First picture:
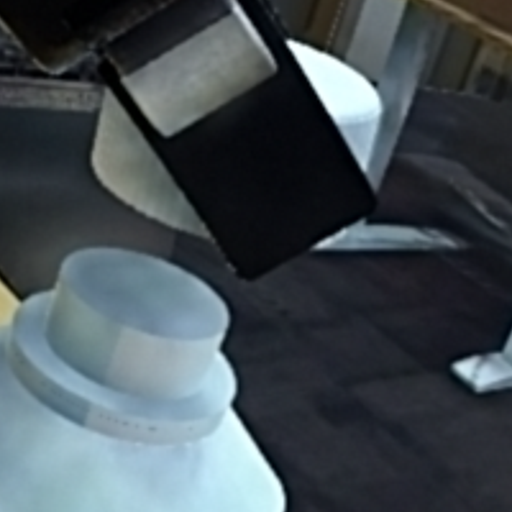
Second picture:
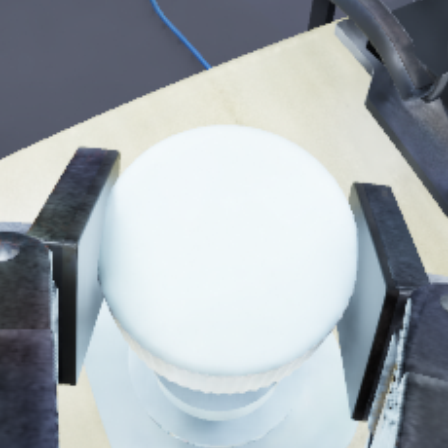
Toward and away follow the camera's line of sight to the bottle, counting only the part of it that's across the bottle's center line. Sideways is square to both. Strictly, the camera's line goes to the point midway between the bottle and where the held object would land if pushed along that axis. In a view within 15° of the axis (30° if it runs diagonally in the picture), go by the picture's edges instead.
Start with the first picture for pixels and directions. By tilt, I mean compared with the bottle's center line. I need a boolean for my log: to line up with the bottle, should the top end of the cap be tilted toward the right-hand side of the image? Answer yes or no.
yes
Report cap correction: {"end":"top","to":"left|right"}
{"end":"top","to":"right"}
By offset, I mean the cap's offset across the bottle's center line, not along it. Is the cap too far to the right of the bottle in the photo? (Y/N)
Y
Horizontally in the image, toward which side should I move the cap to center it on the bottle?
The left.
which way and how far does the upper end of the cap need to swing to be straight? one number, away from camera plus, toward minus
+3°
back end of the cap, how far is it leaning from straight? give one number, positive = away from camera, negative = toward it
-3°
